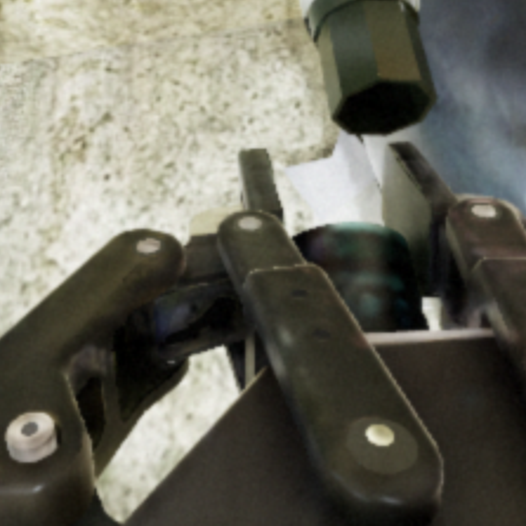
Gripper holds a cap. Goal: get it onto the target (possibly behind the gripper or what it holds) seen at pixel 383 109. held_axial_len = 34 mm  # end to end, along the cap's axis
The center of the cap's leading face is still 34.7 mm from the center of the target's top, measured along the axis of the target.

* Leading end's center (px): x=339, y=258
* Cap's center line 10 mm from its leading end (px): x=346, y=299
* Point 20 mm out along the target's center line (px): x=399, y=181
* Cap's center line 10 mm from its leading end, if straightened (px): x=346, y=301
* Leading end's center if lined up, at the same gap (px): x=413, y=240
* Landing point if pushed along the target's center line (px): x=318, y=130

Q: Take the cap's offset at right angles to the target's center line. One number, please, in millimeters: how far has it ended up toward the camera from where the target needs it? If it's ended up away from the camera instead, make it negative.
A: -4.0 mm

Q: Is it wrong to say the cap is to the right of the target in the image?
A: Yes

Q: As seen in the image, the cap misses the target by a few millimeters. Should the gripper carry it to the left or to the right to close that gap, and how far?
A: To the right, 16.5 mm

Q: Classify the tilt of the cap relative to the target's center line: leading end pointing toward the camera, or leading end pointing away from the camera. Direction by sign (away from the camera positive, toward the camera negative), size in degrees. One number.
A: +8

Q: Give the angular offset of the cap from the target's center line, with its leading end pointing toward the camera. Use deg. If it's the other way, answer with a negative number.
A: -8
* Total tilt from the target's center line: 8°
